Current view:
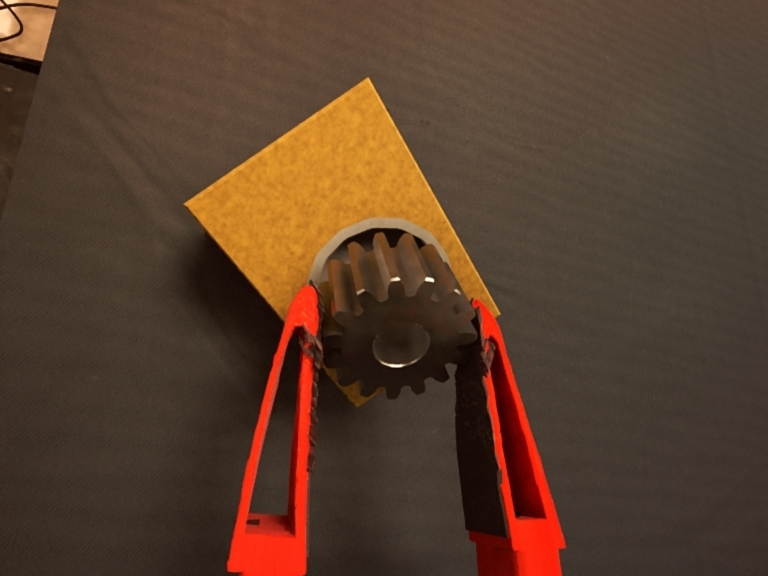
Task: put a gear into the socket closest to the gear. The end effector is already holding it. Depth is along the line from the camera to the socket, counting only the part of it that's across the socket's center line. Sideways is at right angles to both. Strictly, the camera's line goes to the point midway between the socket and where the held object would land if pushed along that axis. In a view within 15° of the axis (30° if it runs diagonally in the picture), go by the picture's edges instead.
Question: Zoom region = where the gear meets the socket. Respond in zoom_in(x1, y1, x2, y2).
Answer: zoom_in(250, 140, 500, 390)
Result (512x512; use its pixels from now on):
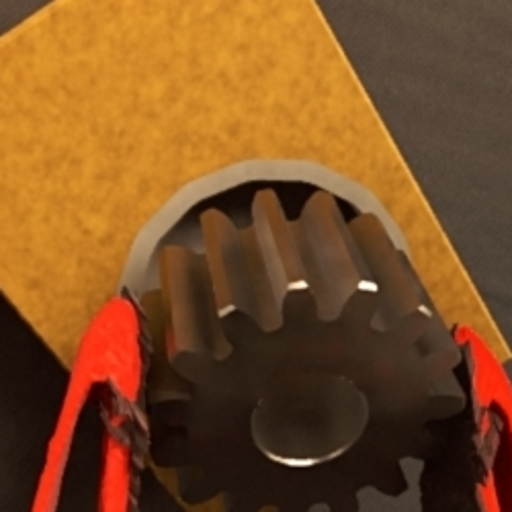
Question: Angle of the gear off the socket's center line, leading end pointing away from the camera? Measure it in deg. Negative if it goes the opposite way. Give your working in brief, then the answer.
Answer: If it were straight, the gear would be seen about 24° from end-on
It's seen about 35° from end-on
Its back end leans 35 - 24 = 11° further from the camera, so its leading end points nearer to the camera
So: -11
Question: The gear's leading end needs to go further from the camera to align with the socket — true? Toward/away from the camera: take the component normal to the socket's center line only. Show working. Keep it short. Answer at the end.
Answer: Leading end at (278, 311), socket at (270, 308)
Gap along the axis ≈ 10.7 mm
Pushed straight in, it lands at (265, 287)
Its miss has a component of 20.6 px nearer to the camera
Scale that way ≈ 5.51 px/mm
Offset = 20.6 / 5.51 = 3.7 mm
So: yes
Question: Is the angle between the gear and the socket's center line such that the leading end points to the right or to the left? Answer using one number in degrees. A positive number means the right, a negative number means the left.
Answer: 7
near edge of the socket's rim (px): (210, 194)
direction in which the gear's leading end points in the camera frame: [-0.16, -0.55, 0.82]
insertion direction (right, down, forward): [-0.19, -0.35, 0.92]
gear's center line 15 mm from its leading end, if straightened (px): (299, 350)
